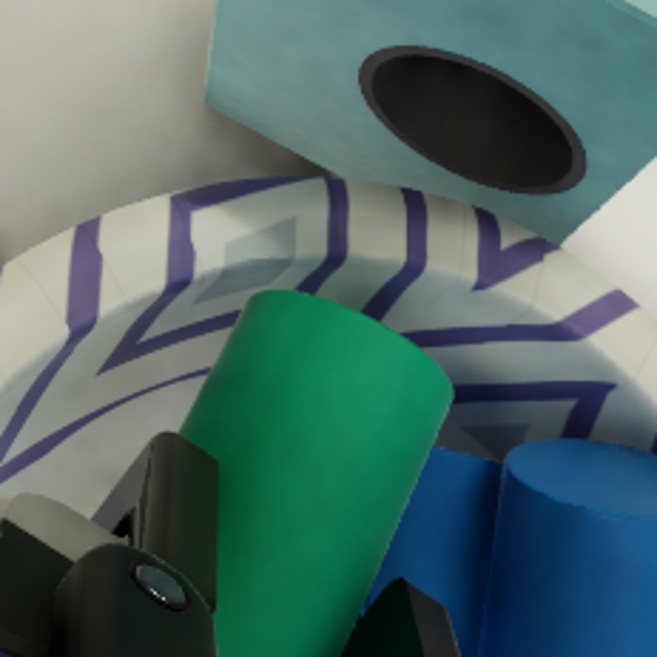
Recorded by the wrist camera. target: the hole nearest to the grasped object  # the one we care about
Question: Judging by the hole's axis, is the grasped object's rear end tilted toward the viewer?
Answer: yes
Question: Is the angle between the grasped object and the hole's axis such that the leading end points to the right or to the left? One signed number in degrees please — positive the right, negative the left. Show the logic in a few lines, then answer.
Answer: Leading end at (349, 349)
30 mm back along its center line: (243, 571)
If it were straight, that would be at (235, 569)
The difference has a component of 7.4 px to the right
At about 8.63 px/mm, that's 7.4 / 8.63 = 0.9 mm
Its rear end leans asin(0.9 / 30) = 2° that way, so its leading end points to the left
Answer: -2
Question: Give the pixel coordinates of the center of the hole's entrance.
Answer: (469, 124)
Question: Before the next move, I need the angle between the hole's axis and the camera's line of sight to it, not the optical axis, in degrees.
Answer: 63 deg
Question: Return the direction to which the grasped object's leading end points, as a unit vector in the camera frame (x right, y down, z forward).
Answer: [0.43, -0.82, 0.39]
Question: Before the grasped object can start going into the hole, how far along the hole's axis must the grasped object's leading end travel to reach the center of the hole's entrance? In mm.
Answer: 35.2 mm
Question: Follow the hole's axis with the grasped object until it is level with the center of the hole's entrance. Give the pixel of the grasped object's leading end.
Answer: (466, 123)
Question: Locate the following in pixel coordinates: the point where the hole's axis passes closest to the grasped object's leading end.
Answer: (352, 350)
